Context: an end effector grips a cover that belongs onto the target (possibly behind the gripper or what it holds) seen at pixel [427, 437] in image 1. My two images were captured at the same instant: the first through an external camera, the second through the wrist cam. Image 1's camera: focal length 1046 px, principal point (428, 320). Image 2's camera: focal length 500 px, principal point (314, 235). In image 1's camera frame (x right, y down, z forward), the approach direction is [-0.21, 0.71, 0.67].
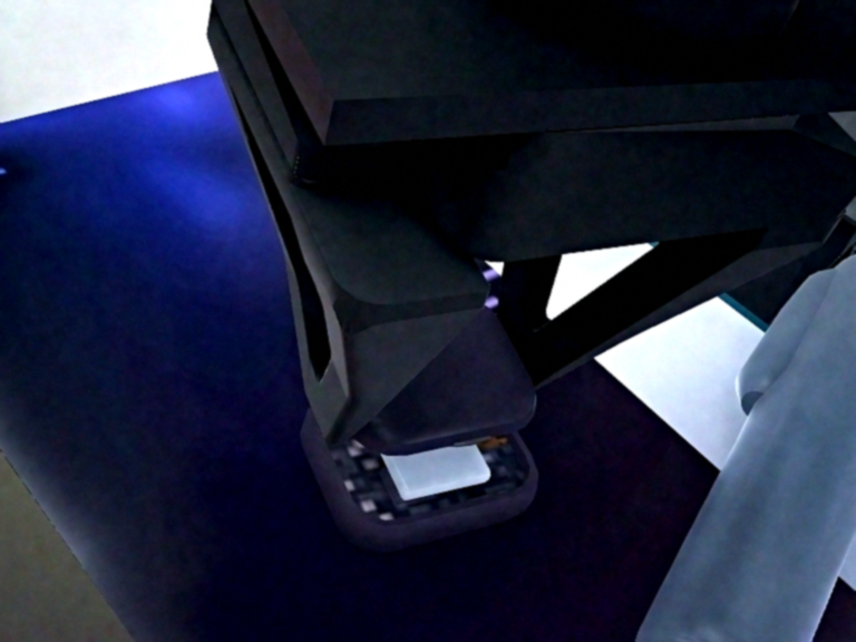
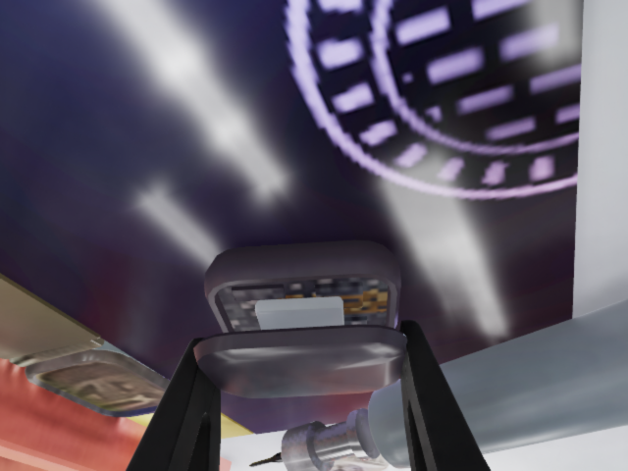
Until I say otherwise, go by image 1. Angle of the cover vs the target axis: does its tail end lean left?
No
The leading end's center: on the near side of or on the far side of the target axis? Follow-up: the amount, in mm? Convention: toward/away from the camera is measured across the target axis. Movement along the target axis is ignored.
Far side, 8 mm
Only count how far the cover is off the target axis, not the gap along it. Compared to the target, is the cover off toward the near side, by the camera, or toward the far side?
Toward the far side, 8 mm.
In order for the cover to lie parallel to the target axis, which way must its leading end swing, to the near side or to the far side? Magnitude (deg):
Near side, 5°
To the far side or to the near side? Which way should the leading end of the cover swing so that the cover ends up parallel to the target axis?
Near side
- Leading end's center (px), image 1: (425, 373)
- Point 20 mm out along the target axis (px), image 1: (448, 371)
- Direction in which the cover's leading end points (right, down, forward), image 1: [-0.26, 0.63, 0.73]
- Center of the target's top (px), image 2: (303, 335)
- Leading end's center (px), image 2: (304, 357)
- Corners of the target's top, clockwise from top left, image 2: (253, 311), (344, 307), (346, 355), (268, 358)
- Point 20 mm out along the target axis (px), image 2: (302, 419)
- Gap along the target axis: 10 mm
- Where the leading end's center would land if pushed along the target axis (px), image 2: (304, 317)
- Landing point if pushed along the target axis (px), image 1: (415, 405)
